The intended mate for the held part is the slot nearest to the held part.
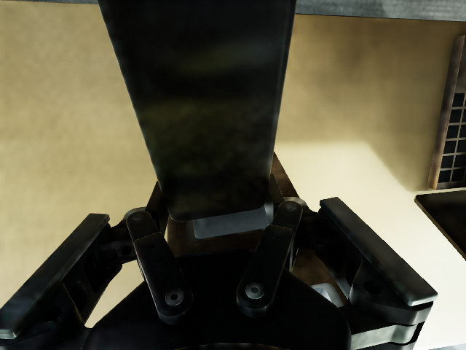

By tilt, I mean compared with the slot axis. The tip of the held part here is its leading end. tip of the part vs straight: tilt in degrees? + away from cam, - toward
+13°

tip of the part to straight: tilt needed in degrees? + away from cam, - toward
-13°

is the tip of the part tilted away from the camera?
yes

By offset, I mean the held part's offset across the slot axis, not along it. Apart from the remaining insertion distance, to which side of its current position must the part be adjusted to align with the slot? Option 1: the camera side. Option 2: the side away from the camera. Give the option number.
1

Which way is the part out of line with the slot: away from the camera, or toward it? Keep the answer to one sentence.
It is out of line away from the camera.

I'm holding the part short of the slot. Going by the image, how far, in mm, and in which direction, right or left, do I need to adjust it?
17 mm, right

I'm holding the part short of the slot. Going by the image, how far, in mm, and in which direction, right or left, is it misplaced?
17 mm, left

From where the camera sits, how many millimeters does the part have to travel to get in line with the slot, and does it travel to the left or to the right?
17 mm, to the right
